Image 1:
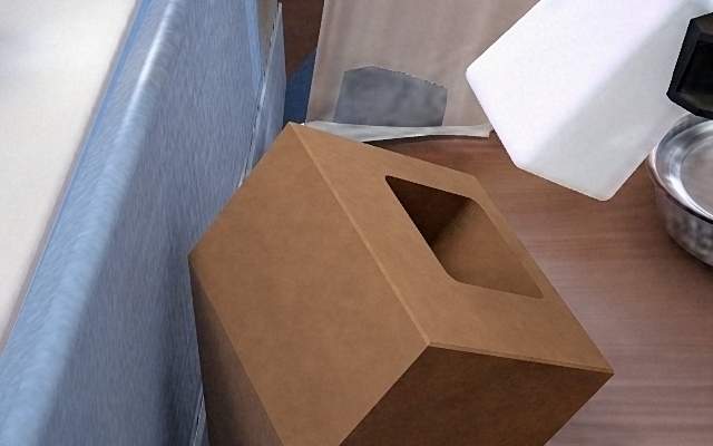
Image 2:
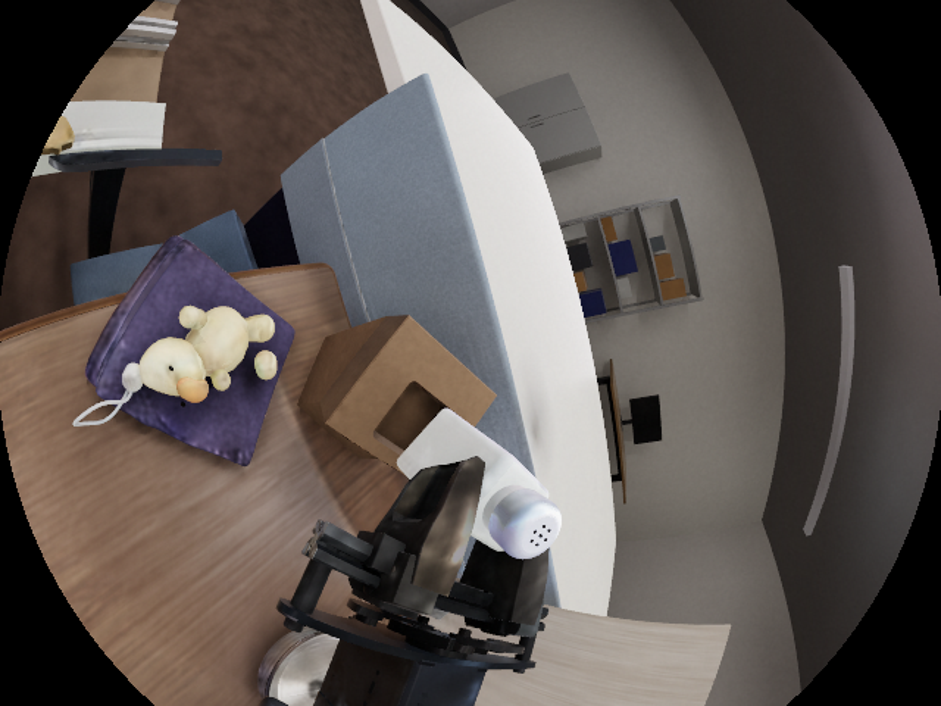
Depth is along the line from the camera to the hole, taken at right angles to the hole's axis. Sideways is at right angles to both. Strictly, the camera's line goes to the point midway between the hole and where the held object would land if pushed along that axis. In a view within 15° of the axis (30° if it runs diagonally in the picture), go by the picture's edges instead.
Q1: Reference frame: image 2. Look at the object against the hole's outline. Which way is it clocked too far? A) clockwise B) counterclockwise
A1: A
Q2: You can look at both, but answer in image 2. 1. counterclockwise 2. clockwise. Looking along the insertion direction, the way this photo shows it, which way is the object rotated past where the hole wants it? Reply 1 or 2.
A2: 2
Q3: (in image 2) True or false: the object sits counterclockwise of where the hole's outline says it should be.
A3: False.
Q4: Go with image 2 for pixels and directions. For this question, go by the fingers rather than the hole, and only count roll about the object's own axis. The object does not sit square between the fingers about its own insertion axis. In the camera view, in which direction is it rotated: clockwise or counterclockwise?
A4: Clockwise
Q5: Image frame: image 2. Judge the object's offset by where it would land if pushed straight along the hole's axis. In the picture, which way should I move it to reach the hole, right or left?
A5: left
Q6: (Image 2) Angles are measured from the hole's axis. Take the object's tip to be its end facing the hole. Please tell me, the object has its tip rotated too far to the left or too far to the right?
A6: Too far to the right.
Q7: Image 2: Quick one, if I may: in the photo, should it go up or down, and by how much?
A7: Up, 6.2 mm
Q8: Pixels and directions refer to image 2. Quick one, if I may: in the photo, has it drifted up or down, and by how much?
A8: Down, 6.2 mm
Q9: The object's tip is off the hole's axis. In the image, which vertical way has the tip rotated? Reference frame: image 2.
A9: Down
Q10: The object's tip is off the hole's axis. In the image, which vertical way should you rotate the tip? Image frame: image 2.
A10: Up
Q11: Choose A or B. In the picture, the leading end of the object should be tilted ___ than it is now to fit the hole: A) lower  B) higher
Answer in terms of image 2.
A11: B
